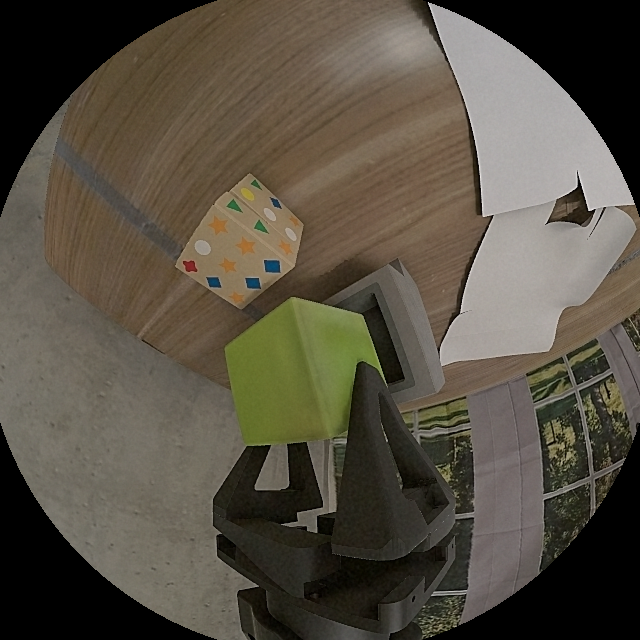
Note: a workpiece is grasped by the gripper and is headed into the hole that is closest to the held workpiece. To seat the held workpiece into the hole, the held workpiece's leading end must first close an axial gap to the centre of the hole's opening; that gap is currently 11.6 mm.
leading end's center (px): (338, 373)
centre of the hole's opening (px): (348, 351)
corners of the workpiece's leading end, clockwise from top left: (295, 348), (363, 313), (394, 404), (316, 423)
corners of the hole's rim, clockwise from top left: (304, 328), (373, 291), (405, 380), (325, 403)
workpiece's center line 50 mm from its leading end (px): (274, 382)
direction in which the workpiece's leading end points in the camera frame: [0.62, 0.10, 0.78]
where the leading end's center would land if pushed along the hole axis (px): (348, 371)
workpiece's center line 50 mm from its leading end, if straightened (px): (275, 385)
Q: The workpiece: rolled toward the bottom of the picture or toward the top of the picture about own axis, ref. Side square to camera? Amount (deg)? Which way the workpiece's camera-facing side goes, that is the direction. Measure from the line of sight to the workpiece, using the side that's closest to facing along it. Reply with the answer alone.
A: up, 10.1°
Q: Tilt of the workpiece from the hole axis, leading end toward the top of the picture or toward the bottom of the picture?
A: down
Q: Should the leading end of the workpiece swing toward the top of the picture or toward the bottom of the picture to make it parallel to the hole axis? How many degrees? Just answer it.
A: up, 1.8°
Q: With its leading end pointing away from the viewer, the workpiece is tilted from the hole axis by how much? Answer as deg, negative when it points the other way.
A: -0.4
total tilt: 1.8°
